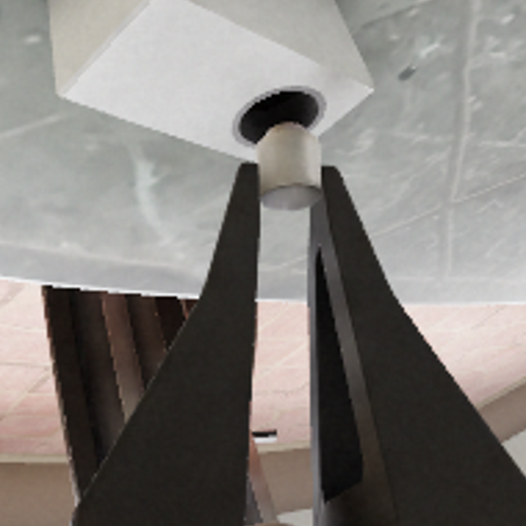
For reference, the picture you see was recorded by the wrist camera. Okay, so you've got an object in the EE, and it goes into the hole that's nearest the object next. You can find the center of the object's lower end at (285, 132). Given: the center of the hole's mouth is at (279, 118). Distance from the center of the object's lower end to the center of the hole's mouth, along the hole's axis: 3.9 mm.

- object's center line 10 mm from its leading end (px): (290, 177)
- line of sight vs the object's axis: 57.9°
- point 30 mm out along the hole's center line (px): (327, 250)
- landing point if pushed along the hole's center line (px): (280, 117)

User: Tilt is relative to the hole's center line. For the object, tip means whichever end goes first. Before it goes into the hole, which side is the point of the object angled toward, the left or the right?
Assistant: It's angled toward the right.
